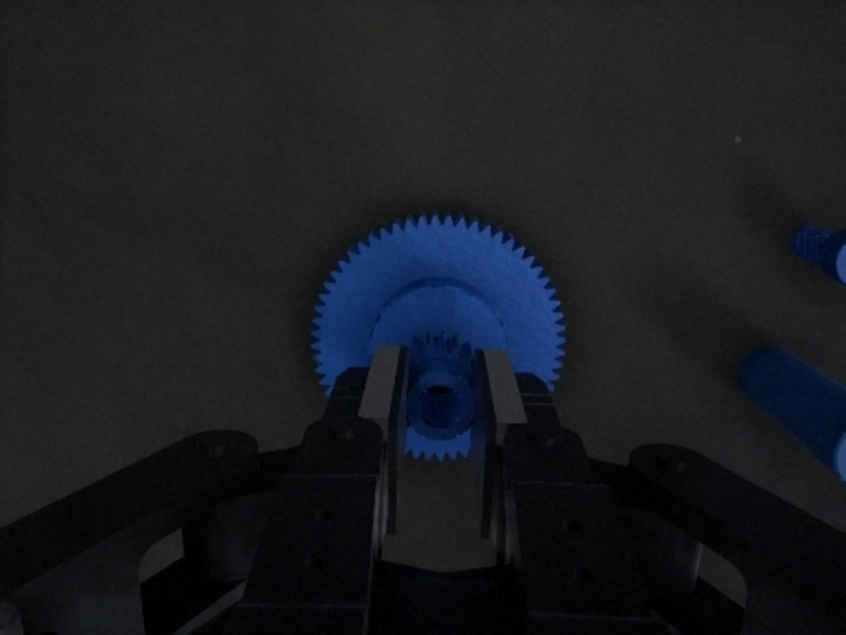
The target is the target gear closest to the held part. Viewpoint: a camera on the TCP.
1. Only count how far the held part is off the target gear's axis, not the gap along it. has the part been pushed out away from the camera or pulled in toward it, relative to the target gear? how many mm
pushed out away from the camera, 4.5 mm
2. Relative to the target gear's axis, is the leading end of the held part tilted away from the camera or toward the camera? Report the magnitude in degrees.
Away, 1°
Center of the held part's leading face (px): (438, 376)
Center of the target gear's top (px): (438, 356)
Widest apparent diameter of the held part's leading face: 95 px
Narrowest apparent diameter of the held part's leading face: 90 px
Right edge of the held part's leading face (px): (486, 375)
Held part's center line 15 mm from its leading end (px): (439, 398)
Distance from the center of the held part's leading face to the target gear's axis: 4.5 mm
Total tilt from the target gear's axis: 1°
